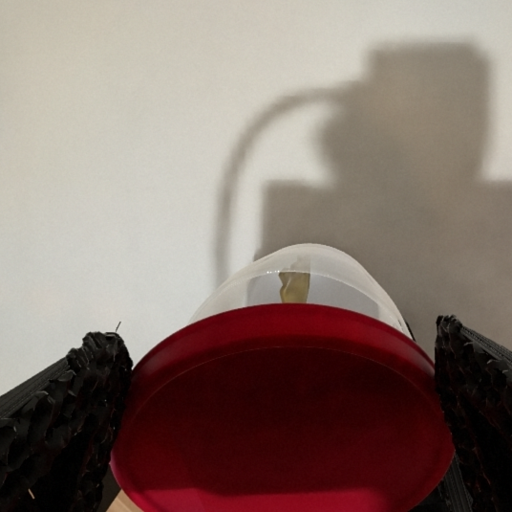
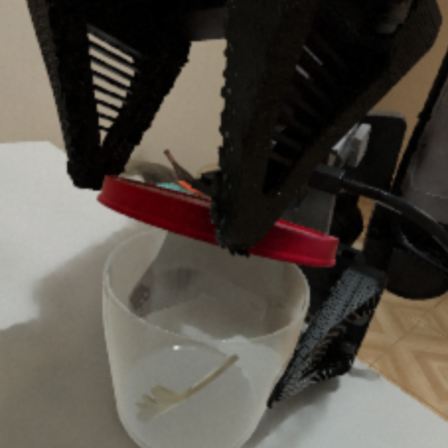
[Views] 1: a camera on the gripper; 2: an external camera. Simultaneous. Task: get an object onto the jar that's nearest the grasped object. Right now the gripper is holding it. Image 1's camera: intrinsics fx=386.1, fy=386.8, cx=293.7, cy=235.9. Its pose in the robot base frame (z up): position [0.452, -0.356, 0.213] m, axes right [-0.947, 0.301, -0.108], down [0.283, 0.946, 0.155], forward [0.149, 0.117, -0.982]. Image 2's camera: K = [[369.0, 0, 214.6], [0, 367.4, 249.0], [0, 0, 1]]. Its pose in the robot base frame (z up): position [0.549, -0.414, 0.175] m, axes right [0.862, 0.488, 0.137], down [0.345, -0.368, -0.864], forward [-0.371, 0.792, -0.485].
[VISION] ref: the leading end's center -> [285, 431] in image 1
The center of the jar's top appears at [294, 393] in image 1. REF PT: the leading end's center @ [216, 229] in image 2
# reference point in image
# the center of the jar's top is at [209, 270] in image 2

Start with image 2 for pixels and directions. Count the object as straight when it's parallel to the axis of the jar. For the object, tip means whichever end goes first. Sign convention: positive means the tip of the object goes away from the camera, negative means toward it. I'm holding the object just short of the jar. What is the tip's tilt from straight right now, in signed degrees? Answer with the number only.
-20

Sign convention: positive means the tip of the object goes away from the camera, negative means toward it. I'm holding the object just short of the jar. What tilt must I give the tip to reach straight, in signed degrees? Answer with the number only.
20

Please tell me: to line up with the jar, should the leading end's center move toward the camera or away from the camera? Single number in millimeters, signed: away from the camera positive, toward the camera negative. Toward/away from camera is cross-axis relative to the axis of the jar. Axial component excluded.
0

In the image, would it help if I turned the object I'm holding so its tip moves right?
Yes

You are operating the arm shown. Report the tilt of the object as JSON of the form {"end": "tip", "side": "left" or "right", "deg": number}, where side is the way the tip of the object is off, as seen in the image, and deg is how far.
{"end": "tip", "side": "left", "deg": 7}
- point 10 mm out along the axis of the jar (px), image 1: [290, 409]
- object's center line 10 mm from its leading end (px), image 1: [286, 464]
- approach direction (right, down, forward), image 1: [0.11, -0.16, 0.98]
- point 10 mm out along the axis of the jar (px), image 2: [212, 251]
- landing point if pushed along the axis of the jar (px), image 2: [210, 270]
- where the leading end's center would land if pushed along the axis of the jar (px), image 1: [292, 393]

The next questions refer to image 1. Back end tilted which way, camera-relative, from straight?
Away from the camera.

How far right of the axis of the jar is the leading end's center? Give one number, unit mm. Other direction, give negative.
0
